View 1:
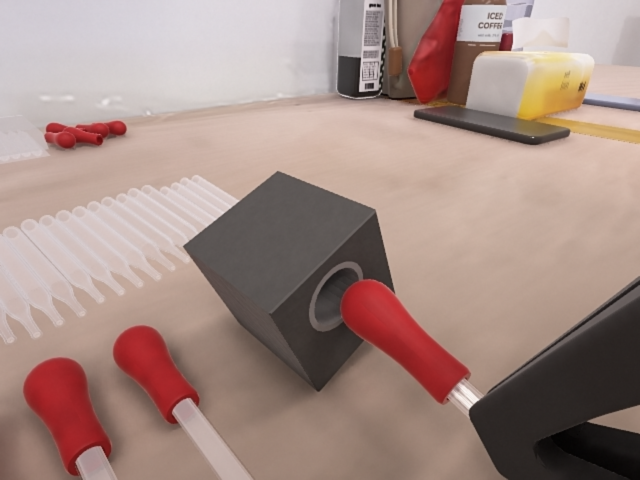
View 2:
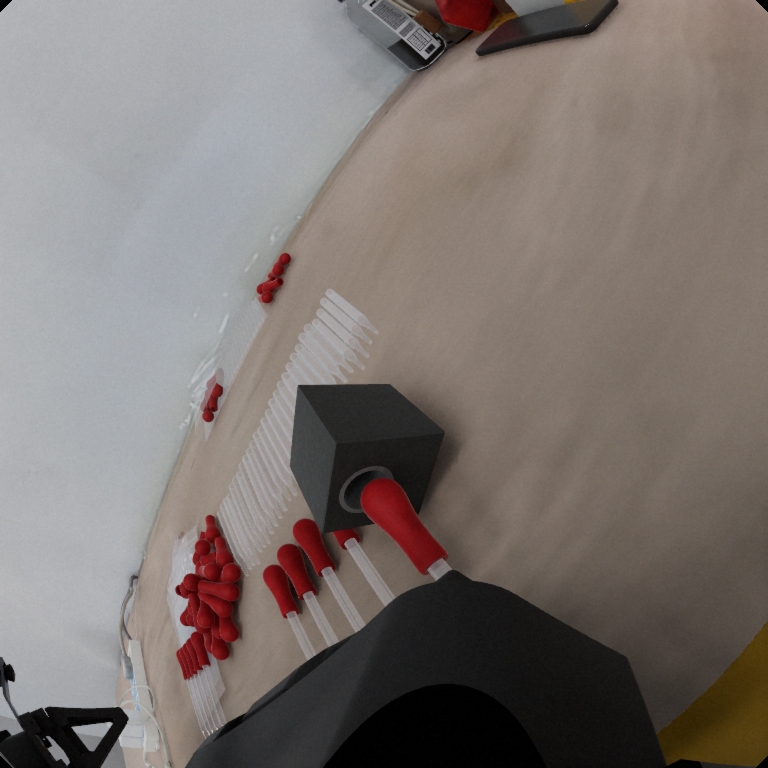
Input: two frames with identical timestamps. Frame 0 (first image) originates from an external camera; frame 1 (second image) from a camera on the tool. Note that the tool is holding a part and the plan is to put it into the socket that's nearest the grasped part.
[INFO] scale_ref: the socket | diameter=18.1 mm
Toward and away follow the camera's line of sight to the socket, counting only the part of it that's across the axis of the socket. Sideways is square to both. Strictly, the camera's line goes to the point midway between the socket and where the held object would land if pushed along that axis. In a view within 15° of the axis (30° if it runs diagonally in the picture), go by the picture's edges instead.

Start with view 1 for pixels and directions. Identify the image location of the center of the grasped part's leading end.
[350, 290]
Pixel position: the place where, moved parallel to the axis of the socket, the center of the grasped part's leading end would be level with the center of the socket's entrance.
[346, 288]
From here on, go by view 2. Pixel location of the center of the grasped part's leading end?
[371, 484]
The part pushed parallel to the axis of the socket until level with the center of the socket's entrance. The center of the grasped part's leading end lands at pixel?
[369, 482]
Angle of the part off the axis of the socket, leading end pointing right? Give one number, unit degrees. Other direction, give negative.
-2
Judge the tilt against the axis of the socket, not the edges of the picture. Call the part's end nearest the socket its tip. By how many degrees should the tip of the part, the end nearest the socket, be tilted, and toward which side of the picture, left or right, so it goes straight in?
2° to the right
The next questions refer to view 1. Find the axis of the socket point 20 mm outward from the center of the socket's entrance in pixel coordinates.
[394, 332]
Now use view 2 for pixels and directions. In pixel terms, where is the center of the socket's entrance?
[367, 490]
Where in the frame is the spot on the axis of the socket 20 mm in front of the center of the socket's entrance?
[393, 527]
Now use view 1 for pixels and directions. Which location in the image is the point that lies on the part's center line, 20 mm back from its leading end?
[401, 337]
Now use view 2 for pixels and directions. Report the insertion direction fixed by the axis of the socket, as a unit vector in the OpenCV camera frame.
[-0.46, -0.40, 0.79]
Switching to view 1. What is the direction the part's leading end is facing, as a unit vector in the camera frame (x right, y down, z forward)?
[-0.61, -0.53, 0.58]
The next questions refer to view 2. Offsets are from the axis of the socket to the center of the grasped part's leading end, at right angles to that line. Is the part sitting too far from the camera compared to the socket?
No
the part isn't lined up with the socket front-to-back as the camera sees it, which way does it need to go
back, away from the camera
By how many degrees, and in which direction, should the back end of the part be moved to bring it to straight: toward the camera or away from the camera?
11°, toward the camera
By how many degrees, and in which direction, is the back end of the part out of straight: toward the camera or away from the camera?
11°, away from the camera
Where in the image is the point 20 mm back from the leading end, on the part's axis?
[403, 525]
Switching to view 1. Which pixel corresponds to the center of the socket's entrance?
[337, 296]
